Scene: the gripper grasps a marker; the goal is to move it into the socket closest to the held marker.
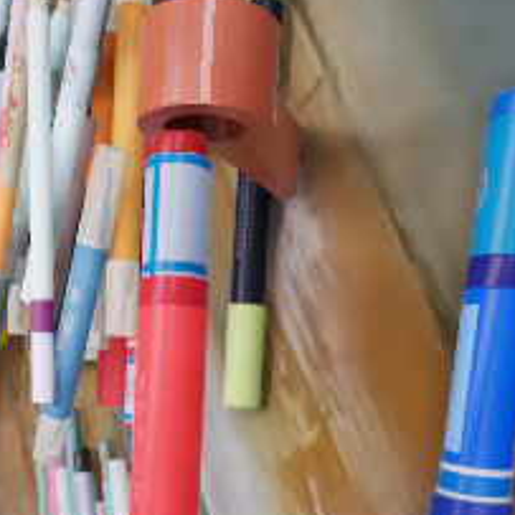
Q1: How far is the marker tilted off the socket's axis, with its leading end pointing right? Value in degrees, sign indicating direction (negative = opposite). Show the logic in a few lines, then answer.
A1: Leading end at (180, 139)
50 mm back along its center line: (171, 354)
If it were straight, that would be at (169, 354)
The difference has a component of 1.5 px right
At about 4.19 px/mm, that's 1.5 / 4.19 = 0.4 mm
Its rear end leans asin(0.4 / 50) = 0° that way
Final answer: 0
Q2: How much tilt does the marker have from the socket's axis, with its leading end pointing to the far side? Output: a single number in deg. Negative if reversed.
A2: 4
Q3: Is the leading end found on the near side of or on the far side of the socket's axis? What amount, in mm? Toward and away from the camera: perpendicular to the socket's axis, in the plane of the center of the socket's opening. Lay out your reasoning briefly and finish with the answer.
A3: Leading end at (180, 139), socket at (204, 129)
Gap along the axis ≈ 4.3 mm
Pushed straight in, it lands at (181, 119)
Its miss has a component of 8.2 px to the near side
Scale that way ≈ 1.44 px/mm
Offset = 8.2 / 1.44 = 5.7 mm
Final answer: near side, 5.7 mm
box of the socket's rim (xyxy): [163, 114, 246, 142]
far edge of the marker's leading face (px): (180, 150)
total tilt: 4°
